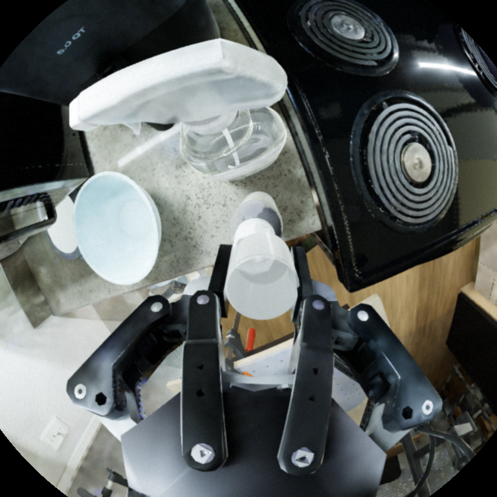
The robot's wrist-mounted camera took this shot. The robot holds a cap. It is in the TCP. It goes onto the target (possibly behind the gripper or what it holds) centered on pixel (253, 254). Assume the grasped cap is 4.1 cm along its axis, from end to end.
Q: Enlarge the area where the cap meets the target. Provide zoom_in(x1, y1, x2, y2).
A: zoom_in(190, 200, 320, 330)
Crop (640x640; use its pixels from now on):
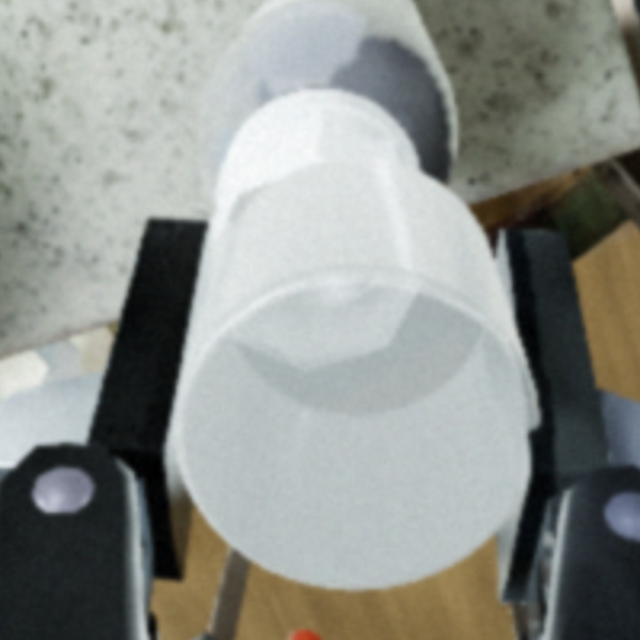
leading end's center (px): (356, 295)
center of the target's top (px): (311, 268)
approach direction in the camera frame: [0.07, -0.33, 0.94]
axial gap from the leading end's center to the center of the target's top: 4 mm
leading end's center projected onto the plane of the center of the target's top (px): (356, 282)
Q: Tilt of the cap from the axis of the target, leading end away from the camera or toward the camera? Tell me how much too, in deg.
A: away, 3 degrees
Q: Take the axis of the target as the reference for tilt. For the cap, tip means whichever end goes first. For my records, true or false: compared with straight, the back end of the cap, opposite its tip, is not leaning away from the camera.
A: True
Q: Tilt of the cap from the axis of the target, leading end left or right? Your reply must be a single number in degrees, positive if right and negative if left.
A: 0
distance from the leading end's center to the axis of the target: 6 mm
